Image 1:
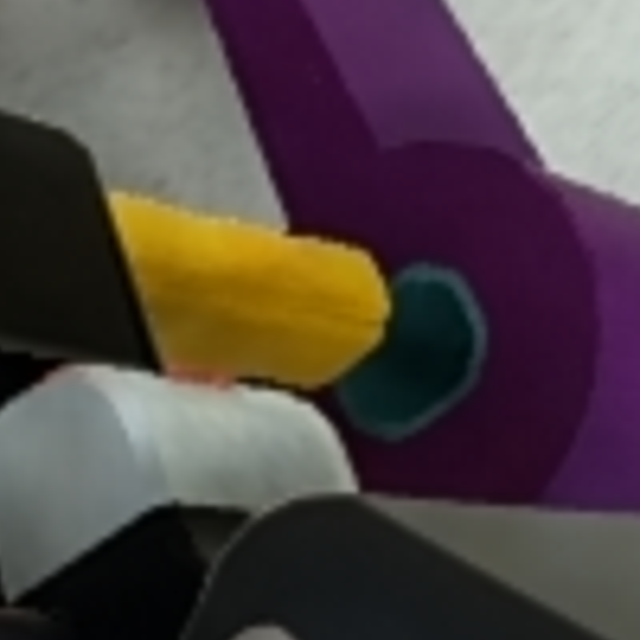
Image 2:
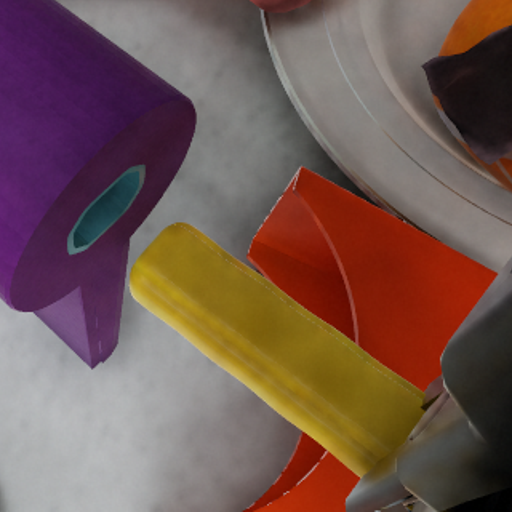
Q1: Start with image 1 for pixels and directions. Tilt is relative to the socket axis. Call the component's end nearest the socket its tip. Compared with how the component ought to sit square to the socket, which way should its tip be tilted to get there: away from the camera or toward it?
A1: Away from the camera

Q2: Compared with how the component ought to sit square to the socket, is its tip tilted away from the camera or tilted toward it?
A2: Toward it

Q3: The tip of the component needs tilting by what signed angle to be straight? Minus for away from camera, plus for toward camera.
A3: -2.6°

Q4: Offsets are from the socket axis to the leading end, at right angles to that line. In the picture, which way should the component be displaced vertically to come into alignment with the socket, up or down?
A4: Down

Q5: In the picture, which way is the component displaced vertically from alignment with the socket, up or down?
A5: Up

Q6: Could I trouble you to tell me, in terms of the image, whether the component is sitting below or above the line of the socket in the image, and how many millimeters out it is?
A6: Above, 1.5 mm

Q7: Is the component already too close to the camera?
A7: No

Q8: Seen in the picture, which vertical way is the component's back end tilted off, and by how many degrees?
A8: Down, 2.5°
